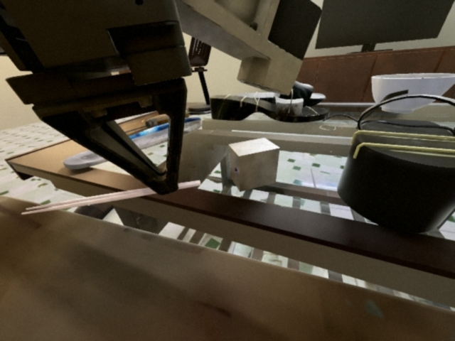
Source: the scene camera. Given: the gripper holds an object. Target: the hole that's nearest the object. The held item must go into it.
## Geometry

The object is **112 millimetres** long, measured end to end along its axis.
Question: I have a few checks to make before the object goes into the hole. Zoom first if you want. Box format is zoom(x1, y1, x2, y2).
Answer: zoom(140, 130, 240, 230)
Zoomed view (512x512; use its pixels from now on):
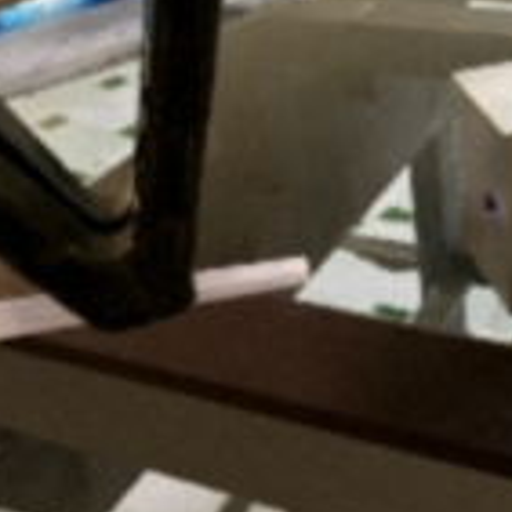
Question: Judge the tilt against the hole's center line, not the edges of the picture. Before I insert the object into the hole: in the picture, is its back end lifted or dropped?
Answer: Lifted
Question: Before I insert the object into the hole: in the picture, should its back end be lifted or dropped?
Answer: Dropped
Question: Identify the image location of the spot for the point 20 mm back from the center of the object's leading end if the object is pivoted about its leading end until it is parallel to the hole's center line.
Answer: [180, 299]
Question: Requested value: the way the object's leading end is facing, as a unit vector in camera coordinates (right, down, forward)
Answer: [0.95, -0.14, 0.28]
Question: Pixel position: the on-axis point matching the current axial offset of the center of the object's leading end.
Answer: [303, 251]
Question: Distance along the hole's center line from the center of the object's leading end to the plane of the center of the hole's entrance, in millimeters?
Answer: 32.1 mm
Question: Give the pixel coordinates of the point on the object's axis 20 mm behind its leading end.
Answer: [178, 290]
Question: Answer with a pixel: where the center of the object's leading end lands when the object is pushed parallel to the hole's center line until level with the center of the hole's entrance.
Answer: [493, 226]
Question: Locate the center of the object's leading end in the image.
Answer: [307, 269]
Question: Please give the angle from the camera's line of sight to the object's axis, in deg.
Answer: 83.5
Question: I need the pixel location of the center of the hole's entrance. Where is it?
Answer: [492, 208]
